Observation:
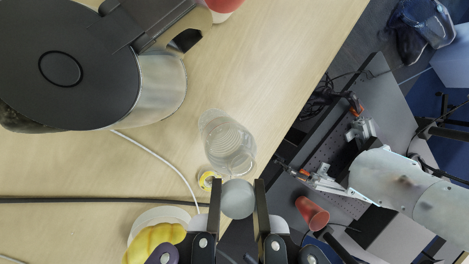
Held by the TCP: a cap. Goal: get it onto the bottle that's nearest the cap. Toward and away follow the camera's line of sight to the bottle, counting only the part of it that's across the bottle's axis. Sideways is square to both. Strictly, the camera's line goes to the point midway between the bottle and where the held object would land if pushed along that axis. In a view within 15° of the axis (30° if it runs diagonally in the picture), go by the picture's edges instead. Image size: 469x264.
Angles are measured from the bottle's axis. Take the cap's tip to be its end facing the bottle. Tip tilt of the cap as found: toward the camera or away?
As found, the tip is tilted 9° away from the camera.
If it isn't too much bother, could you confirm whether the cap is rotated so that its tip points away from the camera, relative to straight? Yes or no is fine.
Yes
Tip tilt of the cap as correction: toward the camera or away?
As correction, the tip should be tilted 9° toward the camera.
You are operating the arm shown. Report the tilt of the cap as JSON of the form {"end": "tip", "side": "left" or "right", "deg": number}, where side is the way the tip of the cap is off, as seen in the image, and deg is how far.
{"end": "tip", "side": "right", "deg": 13}
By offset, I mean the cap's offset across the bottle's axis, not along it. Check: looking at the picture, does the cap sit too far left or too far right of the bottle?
Too far left
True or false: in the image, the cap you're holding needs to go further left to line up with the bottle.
False
